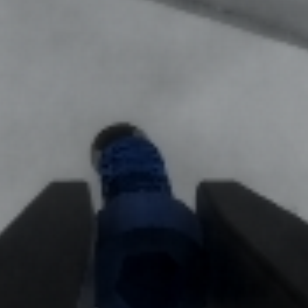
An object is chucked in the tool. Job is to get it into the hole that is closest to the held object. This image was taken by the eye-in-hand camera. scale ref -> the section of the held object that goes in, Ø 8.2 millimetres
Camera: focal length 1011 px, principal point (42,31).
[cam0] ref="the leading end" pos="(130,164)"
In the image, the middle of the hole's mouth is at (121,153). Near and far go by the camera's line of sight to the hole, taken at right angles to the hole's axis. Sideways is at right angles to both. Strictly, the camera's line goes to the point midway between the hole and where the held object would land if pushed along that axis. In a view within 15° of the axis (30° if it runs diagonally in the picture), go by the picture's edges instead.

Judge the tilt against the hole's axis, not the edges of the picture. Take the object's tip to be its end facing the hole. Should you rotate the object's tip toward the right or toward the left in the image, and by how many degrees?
Toward the left, 6°
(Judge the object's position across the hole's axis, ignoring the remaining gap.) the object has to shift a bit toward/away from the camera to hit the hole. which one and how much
away, 4.8 mm
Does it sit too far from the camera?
No.
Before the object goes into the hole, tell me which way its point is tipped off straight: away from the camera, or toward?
Toward
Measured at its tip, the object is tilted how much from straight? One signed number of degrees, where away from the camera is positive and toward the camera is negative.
-2°
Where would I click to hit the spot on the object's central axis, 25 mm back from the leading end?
(150,265)
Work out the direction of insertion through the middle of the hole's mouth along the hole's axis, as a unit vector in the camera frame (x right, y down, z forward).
[-0.08, -0.21, 0.97]
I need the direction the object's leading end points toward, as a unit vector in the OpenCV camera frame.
[0.00, -0.29, 0.96]
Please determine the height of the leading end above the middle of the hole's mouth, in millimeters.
17.2 mm
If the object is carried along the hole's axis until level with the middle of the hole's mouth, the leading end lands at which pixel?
(111,123)
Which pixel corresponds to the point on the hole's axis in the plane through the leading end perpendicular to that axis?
(142,198)
